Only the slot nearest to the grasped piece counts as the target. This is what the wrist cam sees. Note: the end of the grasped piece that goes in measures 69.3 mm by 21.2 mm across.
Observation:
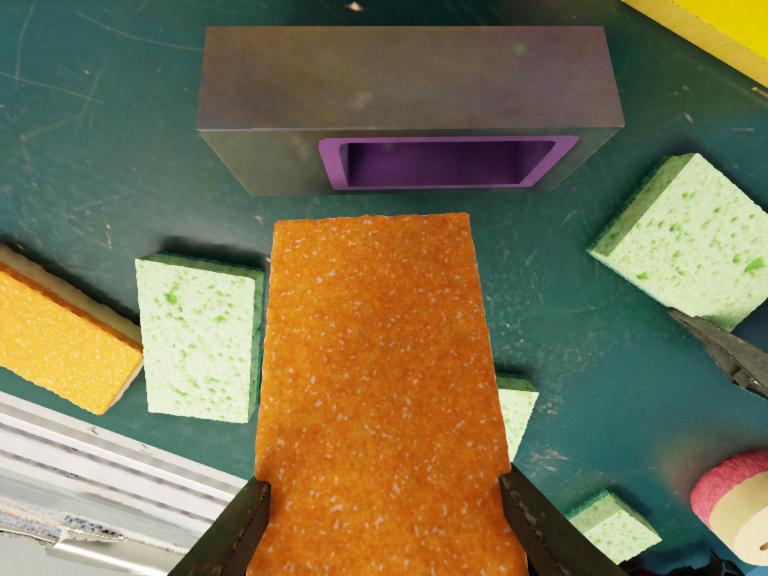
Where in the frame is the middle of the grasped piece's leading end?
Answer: (372, 228)
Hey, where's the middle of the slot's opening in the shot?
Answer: (440, 166)
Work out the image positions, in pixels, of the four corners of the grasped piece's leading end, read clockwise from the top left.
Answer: (273, 216), (468, 209), (454, 238), (291, 244)
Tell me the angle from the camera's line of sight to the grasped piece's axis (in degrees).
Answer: 59
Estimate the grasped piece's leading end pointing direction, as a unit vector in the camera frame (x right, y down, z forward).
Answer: [-0.05, -0.94, 0.33]
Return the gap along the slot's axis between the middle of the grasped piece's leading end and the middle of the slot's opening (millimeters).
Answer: 22.4
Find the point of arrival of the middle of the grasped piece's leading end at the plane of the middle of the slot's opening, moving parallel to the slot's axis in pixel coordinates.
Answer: (371, 175)
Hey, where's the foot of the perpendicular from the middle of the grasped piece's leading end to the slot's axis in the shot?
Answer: (445, 220)
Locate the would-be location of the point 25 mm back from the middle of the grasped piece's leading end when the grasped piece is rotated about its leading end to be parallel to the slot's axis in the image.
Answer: (374, 292)
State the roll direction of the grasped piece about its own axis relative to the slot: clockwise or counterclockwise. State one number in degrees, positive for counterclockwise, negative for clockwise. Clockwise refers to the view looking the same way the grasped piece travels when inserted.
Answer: +1
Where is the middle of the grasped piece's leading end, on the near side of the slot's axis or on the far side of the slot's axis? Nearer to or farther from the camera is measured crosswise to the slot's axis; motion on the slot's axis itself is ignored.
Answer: far side
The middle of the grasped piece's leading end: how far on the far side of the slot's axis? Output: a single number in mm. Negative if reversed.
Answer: +2.2
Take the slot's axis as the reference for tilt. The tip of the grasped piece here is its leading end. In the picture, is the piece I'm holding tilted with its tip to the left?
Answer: Yes
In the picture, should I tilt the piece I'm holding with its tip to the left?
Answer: No
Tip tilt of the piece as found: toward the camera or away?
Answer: As found, the tip is tilted 8° away from the camera.
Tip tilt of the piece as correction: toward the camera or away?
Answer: As correction, the tip should be tilted 8° toward the camera.
